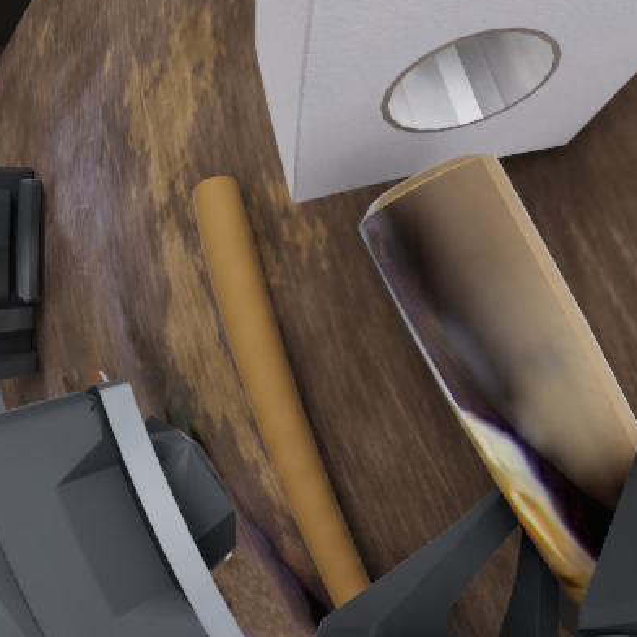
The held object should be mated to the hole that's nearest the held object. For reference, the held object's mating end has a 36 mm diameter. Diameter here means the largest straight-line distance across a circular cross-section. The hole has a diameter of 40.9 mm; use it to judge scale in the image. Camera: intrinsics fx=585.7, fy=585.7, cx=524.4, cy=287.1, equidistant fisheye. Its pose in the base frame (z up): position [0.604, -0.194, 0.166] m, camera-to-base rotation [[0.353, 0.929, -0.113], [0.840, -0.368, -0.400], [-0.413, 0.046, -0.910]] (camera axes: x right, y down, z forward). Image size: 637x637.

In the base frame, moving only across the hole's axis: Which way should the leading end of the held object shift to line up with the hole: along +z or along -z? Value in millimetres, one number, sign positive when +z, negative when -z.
-8
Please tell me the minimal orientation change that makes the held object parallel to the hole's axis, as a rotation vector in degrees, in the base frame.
[0, -15, -1]
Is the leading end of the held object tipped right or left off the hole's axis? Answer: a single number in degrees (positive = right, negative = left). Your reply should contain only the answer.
-7
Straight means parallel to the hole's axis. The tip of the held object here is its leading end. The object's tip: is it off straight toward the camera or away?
Toward, by 13°.
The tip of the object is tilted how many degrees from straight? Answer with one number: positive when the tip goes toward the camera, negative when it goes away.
+13°
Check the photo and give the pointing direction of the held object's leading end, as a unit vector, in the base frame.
[-0.97, -0.02, 0.25]
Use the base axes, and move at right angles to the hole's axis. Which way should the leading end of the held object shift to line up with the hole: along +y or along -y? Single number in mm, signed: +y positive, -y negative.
17
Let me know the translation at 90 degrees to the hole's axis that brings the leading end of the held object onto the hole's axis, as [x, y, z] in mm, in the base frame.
[0.0, 16.8, -8.3]
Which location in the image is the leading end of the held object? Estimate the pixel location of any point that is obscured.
[421, 180]
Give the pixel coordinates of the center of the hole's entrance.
[472, 85]
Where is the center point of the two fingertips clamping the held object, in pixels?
[600, 455]
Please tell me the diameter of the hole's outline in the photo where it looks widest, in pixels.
174 px
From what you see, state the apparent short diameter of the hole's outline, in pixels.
77 px
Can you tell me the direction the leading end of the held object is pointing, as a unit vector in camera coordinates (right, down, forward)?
[-0.46, -0.88, -0.11]
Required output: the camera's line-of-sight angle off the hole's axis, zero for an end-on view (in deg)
63°
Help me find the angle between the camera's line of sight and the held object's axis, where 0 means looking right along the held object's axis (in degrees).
82°
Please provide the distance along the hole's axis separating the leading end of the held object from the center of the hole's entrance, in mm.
18 mm
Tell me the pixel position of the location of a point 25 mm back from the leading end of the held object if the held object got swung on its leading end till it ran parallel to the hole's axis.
[457, 283]
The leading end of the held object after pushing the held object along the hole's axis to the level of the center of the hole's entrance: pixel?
[397, 112]
